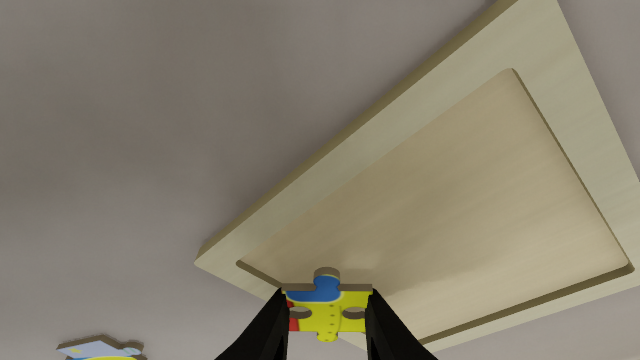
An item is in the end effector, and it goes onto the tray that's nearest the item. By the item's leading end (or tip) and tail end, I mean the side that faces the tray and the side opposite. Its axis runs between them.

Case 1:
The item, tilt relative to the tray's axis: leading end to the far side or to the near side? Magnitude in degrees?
1° to the near side

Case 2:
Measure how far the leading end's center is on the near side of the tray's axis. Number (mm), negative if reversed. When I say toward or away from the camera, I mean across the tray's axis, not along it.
-15

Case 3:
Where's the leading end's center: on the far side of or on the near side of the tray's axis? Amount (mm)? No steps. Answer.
15 mm to the far side

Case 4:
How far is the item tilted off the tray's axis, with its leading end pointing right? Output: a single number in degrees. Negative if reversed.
0
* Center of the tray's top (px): (430, 260)
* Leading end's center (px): (327, 305)
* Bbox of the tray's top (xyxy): [233, 57, 631, 347]
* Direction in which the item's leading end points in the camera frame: [0.02, -0.64, 0.76]
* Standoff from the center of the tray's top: 4 mm
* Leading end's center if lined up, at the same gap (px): (433, 271)
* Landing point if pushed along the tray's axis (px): (327, 295)
